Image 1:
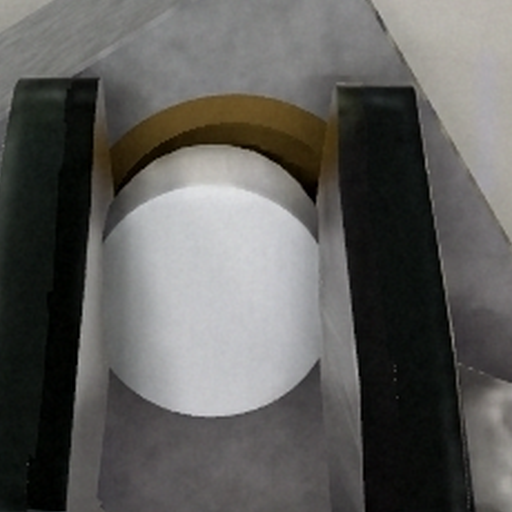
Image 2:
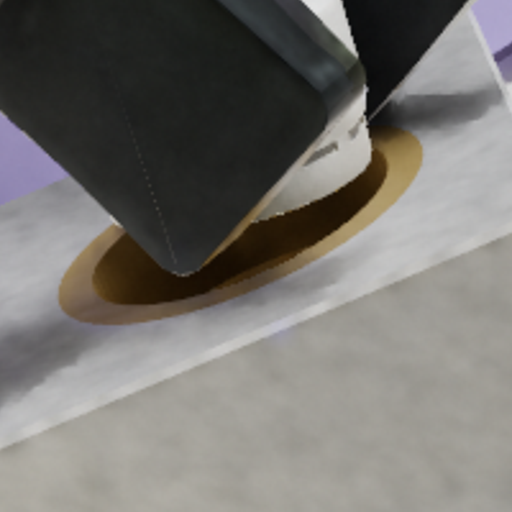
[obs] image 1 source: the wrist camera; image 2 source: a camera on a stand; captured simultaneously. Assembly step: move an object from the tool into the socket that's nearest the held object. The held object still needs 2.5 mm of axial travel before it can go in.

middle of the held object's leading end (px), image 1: (213, 248)
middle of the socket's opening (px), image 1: (228, 239)
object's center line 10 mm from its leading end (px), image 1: (211, 288)
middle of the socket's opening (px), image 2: (239, 223)
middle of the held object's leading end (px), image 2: (240, 183)
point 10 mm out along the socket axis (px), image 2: (188, 109)
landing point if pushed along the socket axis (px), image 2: (252, 211)
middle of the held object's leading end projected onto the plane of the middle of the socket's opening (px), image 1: (211, 236)
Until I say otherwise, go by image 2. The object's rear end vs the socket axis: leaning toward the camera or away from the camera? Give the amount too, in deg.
away, 1°
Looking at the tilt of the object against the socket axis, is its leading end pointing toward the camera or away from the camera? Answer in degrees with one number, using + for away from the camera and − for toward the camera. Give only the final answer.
-1
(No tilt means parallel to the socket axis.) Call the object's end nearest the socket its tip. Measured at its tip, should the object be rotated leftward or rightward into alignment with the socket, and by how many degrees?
Rightward, 10°
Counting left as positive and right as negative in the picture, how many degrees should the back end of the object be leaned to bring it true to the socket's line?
10°
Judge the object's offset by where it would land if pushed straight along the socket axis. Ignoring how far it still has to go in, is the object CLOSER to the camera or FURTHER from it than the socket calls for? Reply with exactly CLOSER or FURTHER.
FURTHER
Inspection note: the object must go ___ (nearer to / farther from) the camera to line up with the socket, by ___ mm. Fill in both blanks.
Nearer to, 1.2 mm
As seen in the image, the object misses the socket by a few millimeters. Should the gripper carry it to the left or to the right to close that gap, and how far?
To the left, 1.3 mm
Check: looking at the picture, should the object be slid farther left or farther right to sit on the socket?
Farther left
